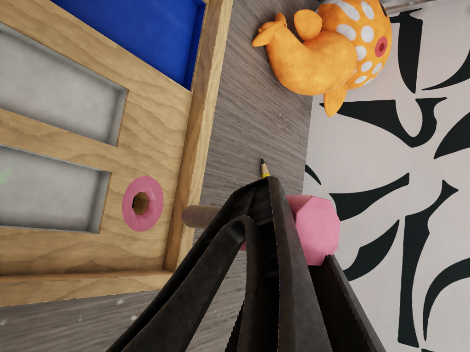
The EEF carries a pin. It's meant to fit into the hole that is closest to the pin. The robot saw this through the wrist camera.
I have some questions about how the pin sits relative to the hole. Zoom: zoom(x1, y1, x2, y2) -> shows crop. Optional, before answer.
zoom(90, 150, 260, 320)
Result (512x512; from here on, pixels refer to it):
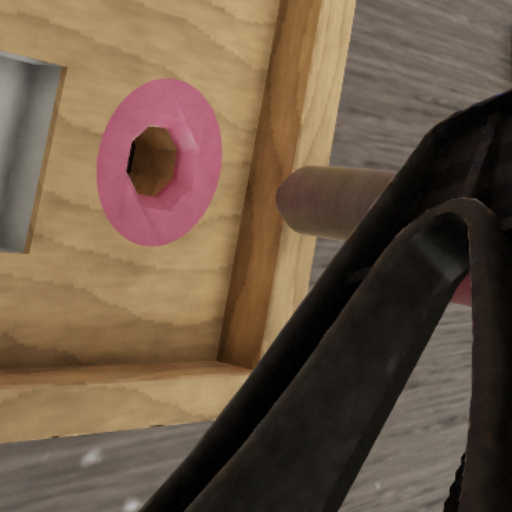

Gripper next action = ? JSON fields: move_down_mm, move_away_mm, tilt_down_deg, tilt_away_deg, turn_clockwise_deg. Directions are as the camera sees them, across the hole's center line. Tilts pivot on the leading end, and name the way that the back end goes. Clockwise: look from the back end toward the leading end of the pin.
{"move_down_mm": -2.1, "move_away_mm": 0.8, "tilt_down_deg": 1, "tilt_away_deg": 23, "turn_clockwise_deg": 0}
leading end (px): (293, 198)
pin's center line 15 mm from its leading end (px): (361, 206)
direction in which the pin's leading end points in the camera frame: [-0.59, 0.03, 0.81]
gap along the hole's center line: 22.9 mm
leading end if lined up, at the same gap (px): (300, 181)
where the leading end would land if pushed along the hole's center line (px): (156, 177)
